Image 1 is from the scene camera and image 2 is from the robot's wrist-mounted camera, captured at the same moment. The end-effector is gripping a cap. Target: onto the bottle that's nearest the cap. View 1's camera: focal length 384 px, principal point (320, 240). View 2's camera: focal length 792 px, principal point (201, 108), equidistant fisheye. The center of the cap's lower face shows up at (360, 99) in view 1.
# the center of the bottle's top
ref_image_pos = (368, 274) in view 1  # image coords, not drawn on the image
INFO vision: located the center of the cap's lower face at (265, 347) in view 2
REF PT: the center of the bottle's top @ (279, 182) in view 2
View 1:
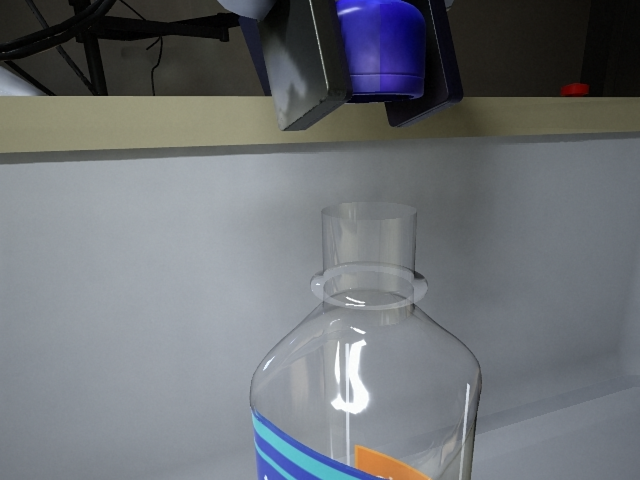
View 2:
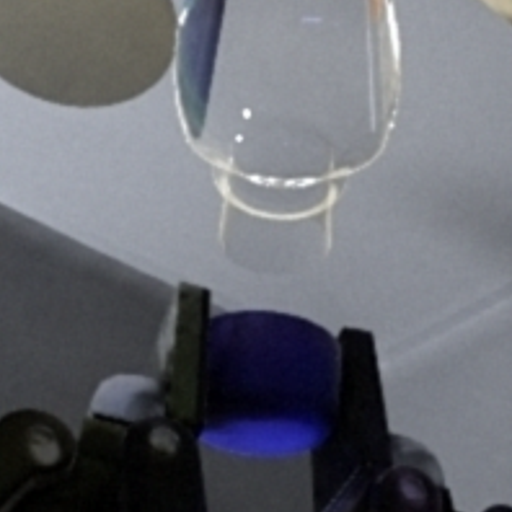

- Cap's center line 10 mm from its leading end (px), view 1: (360, 56)
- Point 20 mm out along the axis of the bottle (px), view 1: (368, 204)
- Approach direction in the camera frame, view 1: [0.03, 0.96, 0.27]
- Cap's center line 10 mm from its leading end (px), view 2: (260, 391)
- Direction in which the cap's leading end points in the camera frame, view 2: [0.13, -0.69, 0.71]
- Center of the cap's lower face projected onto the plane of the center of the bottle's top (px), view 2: (280, 175)
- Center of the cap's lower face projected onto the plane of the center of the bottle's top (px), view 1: (360, 273)
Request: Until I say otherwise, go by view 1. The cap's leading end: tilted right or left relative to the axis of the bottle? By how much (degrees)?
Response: 0 degrees
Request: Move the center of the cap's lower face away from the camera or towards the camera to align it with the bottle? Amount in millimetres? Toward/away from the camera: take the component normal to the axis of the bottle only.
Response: 1.3 mm towards
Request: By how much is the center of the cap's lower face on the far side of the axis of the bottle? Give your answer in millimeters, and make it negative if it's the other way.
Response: 1.3
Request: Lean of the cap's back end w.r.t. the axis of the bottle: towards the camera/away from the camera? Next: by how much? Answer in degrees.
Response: 0 degrees
